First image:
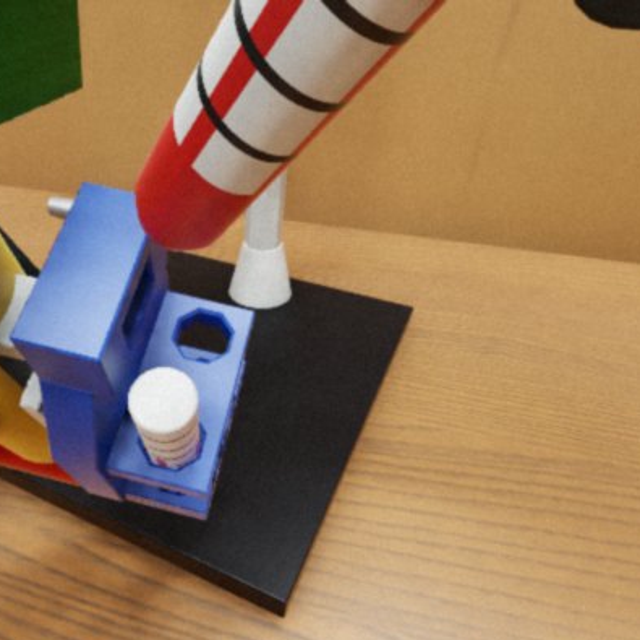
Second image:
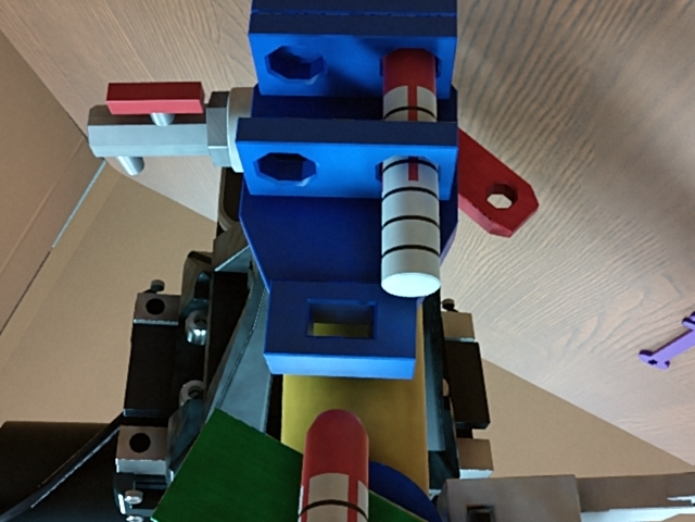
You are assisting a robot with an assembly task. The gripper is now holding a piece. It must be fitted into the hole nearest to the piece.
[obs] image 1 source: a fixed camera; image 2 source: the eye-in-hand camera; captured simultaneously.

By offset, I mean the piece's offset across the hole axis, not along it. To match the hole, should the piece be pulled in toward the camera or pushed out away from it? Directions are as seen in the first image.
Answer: Pushed out

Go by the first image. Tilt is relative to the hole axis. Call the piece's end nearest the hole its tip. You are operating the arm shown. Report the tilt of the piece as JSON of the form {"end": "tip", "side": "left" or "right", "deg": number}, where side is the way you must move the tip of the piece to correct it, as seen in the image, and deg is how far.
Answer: {"end": "tip", "side": "right", "deg": 25}

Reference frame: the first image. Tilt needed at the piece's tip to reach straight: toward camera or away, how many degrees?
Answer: Toward, 10°

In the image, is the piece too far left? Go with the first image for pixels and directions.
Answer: Yes

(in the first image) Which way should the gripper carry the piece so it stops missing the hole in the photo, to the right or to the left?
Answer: It should carry it to the right.

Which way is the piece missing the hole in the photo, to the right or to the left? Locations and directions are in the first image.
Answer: It's missing it to the left.
